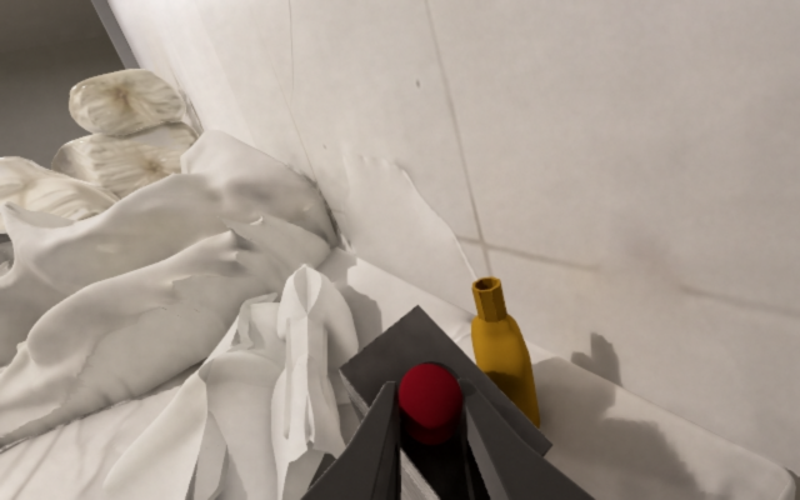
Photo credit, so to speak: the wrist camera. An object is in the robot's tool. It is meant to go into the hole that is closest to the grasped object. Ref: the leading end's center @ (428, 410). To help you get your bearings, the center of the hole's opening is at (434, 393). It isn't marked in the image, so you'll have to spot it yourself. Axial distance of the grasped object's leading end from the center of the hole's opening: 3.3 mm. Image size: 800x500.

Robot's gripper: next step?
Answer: Move the object 2.2 mm right and 5.4 mm toward the top of the picture. Then push it straight in.
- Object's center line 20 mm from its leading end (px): (436, 397)
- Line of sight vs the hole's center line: 14.0°
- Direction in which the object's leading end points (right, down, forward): [-0.03, 0.52, 0.85]
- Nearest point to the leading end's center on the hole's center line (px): (435, 391)
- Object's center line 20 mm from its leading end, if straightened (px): (437, 395)
